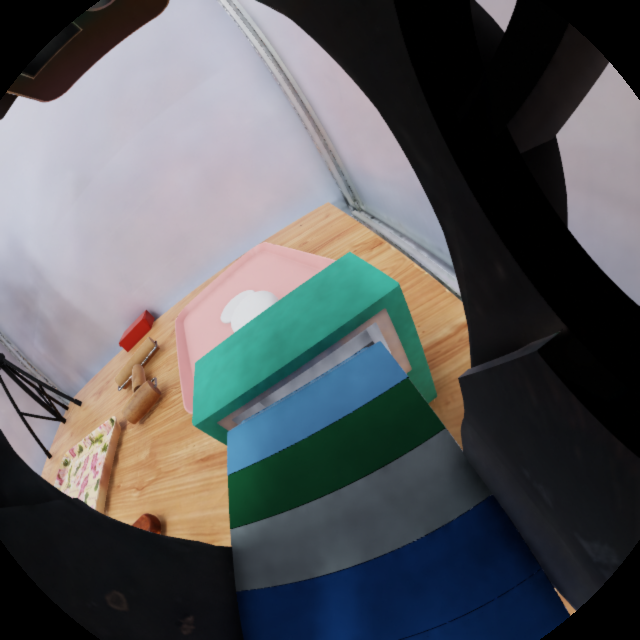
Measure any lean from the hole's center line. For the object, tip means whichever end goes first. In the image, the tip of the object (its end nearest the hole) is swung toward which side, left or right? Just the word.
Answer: right
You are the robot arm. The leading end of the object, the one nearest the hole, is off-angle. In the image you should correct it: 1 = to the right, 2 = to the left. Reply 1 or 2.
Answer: 2
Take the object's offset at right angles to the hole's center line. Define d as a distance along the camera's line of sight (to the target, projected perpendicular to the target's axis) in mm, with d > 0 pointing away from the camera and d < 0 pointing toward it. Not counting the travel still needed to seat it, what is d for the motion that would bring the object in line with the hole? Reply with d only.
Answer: 4
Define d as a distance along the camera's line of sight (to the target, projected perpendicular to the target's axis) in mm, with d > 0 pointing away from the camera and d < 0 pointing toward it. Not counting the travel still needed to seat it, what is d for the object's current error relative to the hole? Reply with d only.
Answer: -4
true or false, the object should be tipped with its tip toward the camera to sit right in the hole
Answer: true
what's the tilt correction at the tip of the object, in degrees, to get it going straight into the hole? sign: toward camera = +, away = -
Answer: +4.2°
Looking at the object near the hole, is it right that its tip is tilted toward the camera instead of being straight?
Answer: No
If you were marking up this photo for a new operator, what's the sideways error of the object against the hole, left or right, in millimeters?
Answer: Left, 3 mm
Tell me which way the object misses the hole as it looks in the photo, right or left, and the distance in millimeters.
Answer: Left, 3 millimeters
